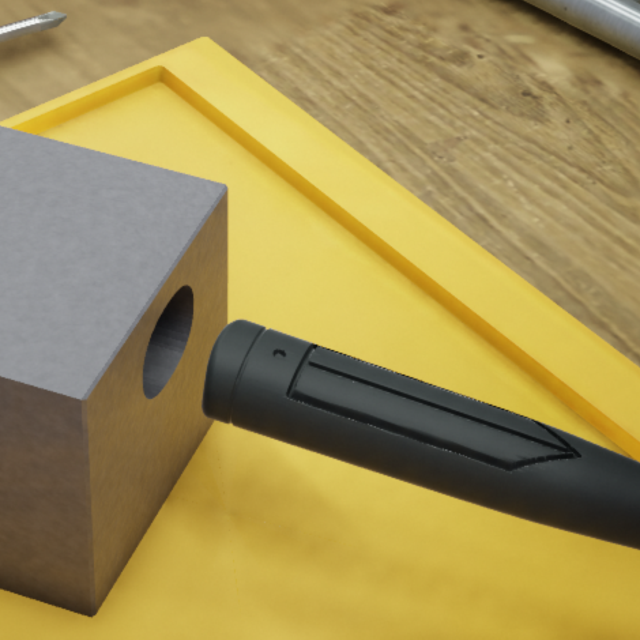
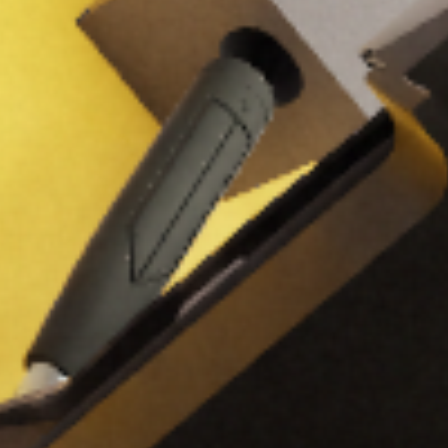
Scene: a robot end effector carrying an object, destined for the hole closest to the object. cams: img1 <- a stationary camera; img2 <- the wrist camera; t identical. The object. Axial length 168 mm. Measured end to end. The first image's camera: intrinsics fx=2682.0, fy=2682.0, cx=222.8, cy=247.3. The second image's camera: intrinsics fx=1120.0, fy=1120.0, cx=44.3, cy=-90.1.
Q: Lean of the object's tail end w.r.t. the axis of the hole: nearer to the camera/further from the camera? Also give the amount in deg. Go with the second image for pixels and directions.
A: 6° further

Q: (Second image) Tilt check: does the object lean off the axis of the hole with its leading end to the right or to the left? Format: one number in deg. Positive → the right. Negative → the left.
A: 1

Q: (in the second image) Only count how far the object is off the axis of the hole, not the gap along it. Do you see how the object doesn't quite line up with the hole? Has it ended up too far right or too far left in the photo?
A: It's ended up too far left.

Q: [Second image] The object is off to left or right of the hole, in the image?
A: Left
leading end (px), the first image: x=213, y=363
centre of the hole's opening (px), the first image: x=168, y=341
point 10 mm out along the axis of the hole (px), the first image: x=223, y=357
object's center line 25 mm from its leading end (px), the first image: x=354, y=411
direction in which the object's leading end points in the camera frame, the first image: [-0.93, -0.31, 0.21]
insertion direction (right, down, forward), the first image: [-0.92, -0.25, 0.30]
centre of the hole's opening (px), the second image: x=260, y=67
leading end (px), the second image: x=241, y=84
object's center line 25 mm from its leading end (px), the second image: x=193, y=158
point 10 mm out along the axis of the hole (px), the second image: x=246, y=91
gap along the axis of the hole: 8.7 mm
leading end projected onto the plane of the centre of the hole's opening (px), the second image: x=254, y=63
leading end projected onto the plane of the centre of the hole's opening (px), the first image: x=165, y=350

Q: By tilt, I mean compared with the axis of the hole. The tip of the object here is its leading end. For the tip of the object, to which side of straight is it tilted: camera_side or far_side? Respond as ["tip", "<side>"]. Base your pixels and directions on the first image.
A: ["tip", "camera_side"]

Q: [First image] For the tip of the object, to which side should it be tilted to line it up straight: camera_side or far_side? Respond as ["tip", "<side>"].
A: ["tip", "far_side"]
